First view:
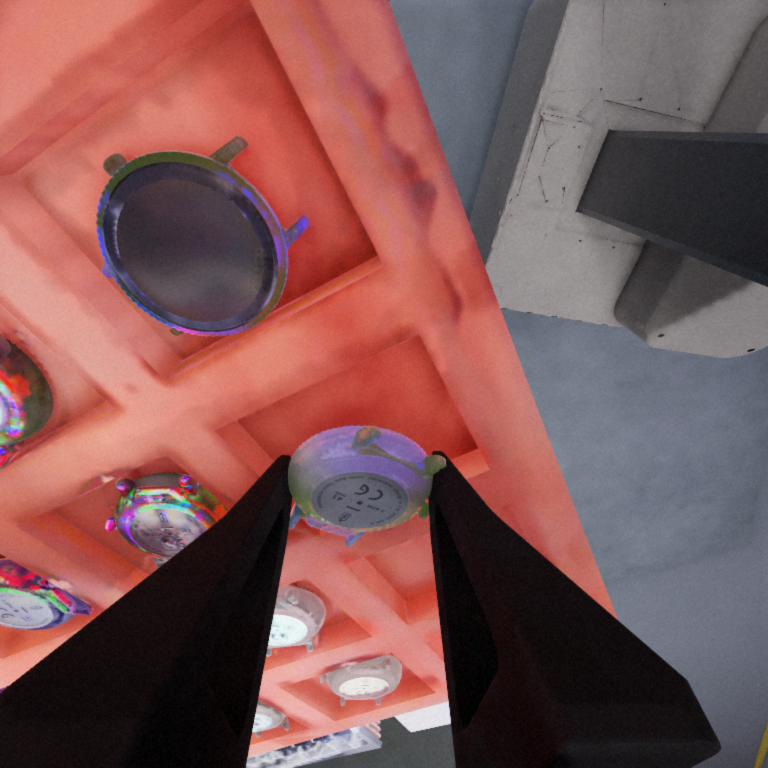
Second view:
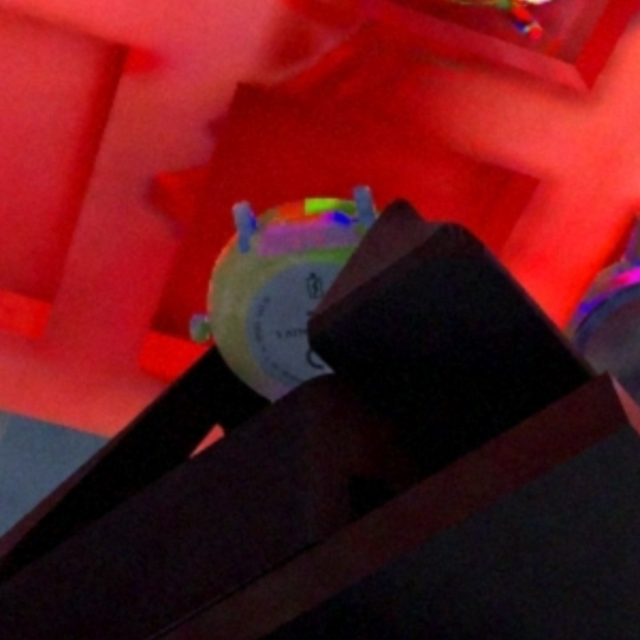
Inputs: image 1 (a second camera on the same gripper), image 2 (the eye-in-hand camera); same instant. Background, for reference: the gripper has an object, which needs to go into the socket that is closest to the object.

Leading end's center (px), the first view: [361, 470]
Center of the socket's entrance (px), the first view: [360, 451]
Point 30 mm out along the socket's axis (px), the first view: [360, 531]
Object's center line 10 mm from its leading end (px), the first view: [360, 499]
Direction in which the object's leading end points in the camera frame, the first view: [-0.01, -0.64, 0.77]
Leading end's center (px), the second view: [324, 298]
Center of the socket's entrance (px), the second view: [327, 276]
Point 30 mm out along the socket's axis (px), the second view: [333, 383]
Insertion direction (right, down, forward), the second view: [-0.01, -0.48, 0.88]
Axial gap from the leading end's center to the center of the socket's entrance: 8 mm
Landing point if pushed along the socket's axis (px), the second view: [323, 274]
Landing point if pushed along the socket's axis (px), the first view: [361, 453]

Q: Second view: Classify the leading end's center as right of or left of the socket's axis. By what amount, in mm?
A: Left, 1 mm

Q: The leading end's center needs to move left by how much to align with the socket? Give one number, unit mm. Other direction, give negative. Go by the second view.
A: -1

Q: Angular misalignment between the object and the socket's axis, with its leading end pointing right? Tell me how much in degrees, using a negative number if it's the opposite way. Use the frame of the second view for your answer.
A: 3

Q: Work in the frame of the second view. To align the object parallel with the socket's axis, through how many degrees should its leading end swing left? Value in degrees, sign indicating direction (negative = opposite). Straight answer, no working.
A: 3

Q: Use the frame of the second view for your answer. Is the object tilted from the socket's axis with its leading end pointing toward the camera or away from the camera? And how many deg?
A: Away, 7 deg

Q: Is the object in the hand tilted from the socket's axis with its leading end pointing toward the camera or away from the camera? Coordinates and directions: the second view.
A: Away

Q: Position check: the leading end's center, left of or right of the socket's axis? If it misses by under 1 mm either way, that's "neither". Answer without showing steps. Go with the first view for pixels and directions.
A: neither
